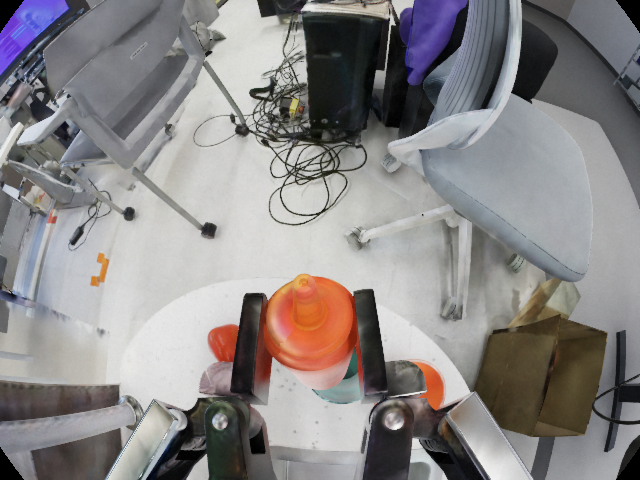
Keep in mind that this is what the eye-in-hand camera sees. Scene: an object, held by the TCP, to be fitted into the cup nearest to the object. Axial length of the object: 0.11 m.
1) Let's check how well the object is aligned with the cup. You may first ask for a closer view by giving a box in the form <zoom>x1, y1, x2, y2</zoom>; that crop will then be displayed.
<zoom>210, 280, 410, 480</zoom>
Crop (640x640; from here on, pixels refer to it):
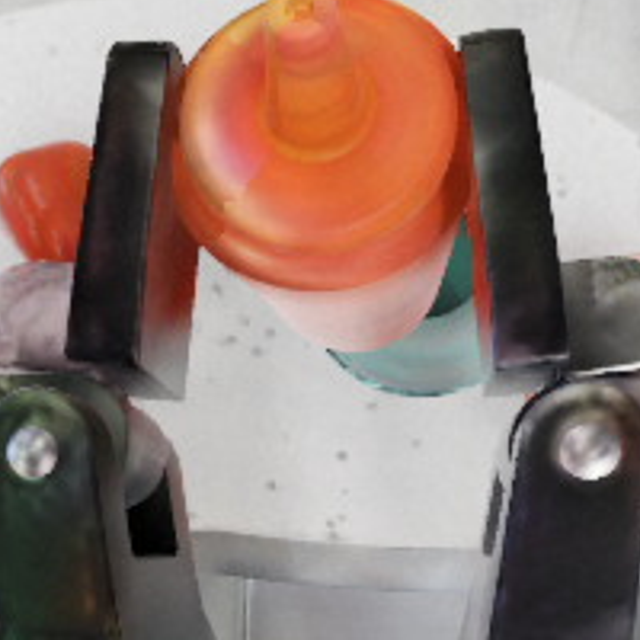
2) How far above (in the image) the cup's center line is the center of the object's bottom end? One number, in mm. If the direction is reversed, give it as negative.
5.0
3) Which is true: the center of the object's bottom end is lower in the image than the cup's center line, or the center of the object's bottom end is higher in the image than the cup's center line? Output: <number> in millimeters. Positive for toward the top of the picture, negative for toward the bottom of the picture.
5.0
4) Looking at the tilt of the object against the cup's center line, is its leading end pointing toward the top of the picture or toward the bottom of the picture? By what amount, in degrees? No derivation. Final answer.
down, 12°
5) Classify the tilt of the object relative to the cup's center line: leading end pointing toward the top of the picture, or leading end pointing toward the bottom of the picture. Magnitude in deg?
down, 12°
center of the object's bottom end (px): (354, 269)
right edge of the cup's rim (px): (537, 284)
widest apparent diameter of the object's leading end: 171 px
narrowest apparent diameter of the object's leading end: 162 px
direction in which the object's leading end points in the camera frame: [0.02, 0.55, 0.84]
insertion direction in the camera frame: [0.07, 0.36, 0.93]
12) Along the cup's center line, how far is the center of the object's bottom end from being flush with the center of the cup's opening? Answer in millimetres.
Hard to tell when looking along the axis: probably 0 to 17 mm. A look from the side would settle it.
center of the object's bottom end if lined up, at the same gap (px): (425, 293)
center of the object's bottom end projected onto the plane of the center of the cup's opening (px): (356, 266)
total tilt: 13°
